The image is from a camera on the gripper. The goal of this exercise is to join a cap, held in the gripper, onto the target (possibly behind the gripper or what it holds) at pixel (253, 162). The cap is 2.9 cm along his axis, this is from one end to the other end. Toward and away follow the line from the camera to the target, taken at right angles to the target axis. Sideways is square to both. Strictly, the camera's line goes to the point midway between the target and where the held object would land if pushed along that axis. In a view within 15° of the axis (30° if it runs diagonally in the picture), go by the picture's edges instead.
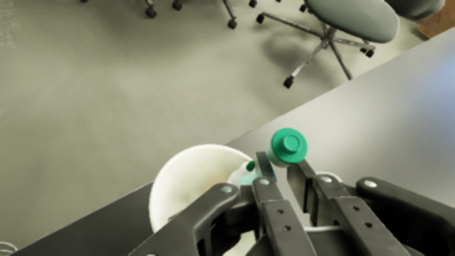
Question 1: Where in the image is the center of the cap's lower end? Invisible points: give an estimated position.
(280, 154)
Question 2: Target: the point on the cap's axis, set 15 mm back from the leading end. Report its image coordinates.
(286, 147)
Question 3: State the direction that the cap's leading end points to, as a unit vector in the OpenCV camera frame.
[0.00, 0.32, 0.95]
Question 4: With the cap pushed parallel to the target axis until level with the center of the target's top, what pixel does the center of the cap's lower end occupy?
(268, 168)
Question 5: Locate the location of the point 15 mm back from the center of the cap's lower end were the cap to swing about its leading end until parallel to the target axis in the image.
(292, 140)
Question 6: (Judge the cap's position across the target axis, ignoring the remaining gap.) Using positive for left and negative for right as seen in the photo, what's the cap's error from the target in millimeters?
-10 mm
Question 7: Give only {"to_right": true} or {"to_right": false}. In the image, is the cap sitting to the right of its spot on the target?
{"to_right": true}
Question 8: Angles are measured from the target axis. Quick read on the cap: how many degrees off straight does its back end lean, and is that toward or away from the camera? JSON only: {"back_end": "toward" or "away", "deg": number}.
{"back_end": "toward", "deg": 23}
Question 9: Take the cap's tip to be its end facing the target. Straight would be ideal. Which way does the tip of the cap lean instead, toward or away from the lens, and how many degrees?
Away from the lens, 23°
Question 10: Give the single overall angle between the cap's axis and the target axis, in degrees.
23
